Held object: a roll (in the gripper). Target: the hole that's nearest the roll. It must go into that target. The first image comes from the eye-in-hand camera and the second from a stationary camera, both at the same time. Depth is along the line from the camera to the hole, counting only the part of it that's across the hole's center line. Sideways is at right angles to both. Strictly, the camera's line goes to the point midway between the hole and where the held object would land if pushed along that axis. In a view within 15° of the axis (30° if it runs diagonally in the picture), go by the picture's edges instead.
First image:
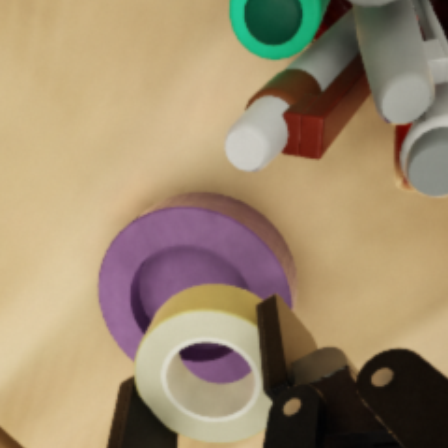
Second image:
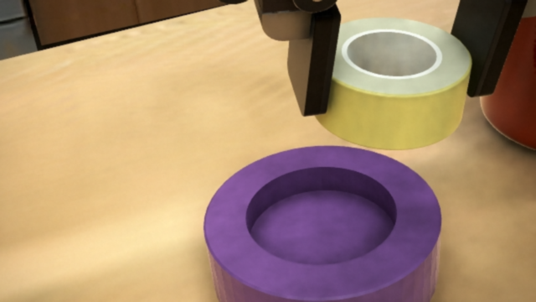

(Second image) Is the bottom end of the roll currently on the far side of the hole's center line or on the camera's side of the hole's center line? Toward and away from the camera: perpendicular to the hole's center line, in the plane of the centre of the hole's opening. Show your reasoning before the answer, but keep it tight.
The second image: leading end at (385, 105), hole at (320, 211)
The first image: leading end at (217, 349), hole at (189, 306)
Let g be the gap along the axis, d the offset away from the second image's camera, and s the offset to the right in the second image
s ≈ 21.6 mm
In the second image it looks 30.4 mm out along the axis: 0.77 g + 0.64 d - 0.04 s = 30.4
In the first image it looks 6.7 mm out along the axis: 0.49 g - 0.55 d - 0.67 s = 6.7
Solving: g = 41.7 mm, d = -1.3 mm
Answer: camera's side
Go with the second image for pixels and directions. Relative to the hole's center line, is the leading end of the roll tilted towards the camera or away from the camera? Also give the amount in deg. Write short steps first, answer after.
Leading end at (385, 105)
10 mm back along its center line: (388, 77)
If it were straight, that would be at (385, 76)
The difference has a component of 0.6 px towards the camera
At about 1.71 px/mm, that's 0.6 / 1.71 = 0.4 mm
Its rear end leans asin(0.4 / 10) = 2° that way, so its leading end points away from the camera
Answer: 2° away
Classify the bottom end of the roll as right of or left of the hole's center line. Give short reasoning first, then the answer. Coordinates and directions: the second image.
Leading end at (385, 105), hole at (320, 211)
Gap along the axis ≈ 41.8 mm
Pushed straight in, it lands at (385, 212)
Its miss has a component of 64.9 px right
Scale that way ≈ 3.0 px/mm
Offset = 64.9 / 3.0 = 21.6 mm
Answer: right
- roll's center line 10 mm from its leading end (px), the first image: (213, 366)
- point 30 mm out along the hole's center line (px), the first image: (167, 341)
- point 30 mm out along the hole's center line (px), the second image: (315, 138)
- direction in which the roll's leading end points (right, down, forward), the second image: [0.01, 0.80, 0.61]
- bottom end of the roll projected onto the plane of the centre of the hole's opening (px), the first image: (242, 296)
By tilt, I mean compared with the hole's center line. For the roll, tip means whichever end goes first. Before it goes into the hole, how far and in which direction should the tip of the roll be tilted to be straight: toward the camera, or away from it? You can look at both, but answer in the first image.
2° toward the camera
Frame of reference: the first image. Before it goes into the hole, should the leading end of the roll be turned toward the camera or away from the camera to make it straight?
toward
